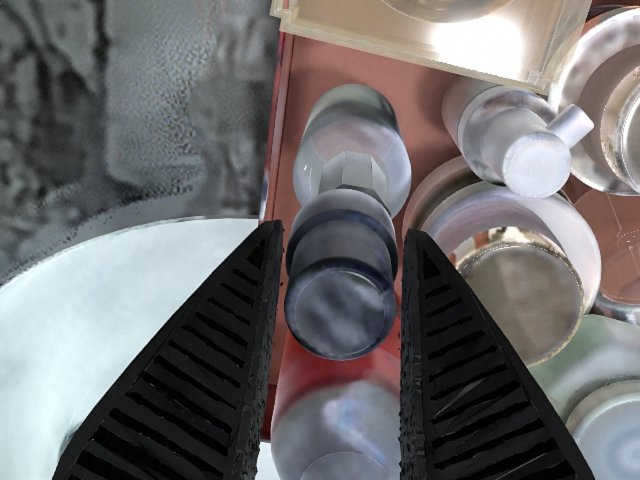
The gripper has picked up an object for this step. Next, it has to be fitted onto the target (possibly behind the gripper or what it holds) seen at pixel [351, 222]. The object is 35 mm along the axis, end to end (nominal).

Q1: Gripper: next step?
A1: Move the object 2 mm to the right and 3 mm toward the viewer. Then slide it straight on.
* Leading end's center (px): [342, 239]
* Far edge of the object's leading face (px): [341, 287]
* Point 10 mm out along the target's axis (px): [351, 238]
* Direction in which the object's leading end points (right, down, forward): [0.04, -0.34, 0.94]
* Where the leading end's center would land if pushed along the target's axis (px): [342, 234]
